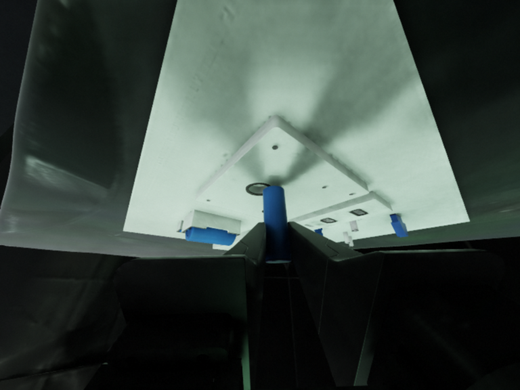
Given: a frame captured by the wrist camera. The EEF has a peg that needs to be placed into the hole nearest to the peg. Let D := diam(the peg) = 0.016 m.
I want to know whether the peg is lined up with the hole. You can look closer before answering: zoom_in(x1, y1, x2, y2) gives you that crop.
zoom_in(200, 140, 350, 290)
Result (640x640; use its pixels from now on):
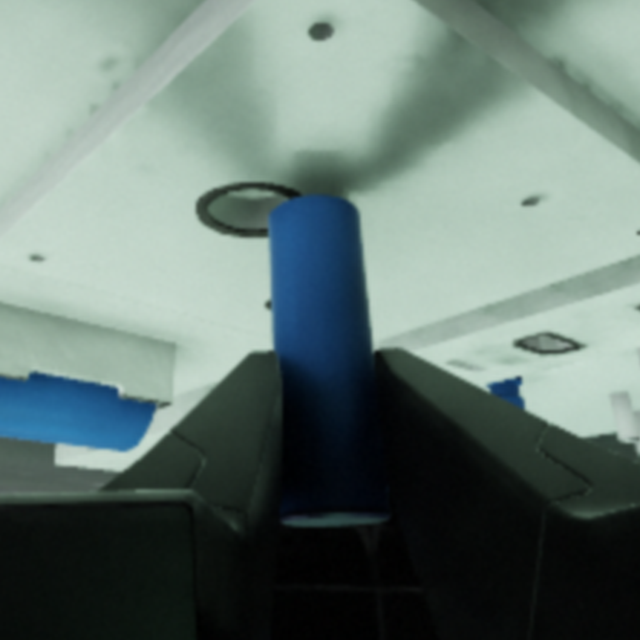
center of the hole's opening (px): (252, 212)
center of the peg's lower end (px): (313, 215)
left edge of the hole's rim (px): (207, 213)
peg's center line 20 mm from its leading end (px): (321, 325)
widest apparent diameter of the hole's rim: 90 px
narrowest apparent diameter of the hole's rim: 43 px
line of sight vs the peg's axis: 62°
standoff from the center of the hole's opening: 6 mm
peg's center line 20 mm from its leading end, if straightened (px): (317, 325)
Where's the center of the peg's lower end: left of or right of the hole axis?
right
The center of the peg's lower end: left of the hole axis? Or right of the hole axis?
right
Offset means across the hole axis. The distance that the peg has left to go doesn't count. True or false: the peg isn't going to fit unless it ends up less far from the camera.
False
